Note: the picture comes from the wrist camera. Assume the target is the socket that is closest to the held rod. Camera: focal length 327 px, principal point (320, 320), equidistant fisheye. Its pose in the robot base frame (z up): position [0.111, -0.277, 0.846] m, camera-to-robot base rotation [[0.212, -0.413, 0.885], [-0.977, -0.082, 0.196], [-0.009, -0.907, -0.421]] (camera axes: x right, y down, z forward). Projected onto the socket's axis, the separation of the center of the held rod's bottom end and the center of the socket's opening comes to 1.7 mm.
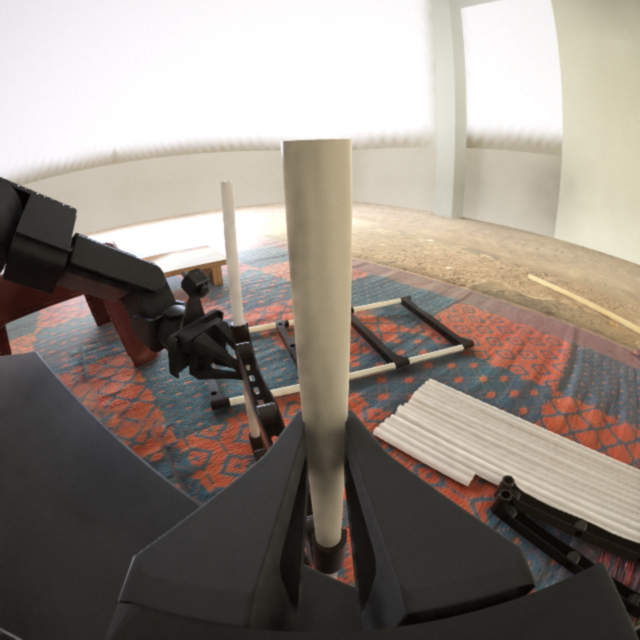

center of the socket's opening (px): (329, 537)
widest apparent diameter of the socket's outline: 25 px
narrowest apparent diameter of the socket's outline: 21 px
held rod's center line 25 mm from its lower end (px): (327, 519)
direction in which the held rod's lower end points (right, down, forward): [0.03, 0.85, 0.53]
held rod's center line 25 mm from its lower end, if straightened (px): (328, 514)
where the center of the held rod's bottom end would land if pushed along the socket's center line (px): (328, 537)

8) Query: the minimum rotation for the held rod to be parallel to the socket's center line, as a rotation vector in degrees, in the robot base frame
[0, 7, 0]

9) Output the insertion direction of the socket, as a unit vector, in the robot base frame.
[0.00, 0.00, -1.00]

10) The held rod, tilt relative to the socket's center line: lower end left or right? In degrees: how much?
0.9° right

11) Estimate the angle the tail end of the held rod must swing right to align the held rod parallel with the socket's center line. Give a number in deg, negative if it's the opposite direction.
0.9

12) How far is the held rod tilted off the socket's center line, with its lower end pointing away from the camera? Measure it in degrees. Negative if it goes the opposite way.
6.9

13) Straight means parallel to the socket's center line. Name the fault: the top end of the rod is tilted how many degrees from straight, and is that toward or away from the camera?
6.9 degrees toward the camera

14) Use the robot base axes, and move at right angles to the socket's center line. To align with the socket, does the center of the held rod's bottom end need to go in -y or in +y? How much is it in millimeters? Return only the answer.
0 mm

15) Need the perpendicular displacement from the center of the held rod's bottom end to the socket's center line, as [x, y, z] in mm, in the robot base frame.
[0.0, -0.4, 0.0]
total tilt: 7.0°
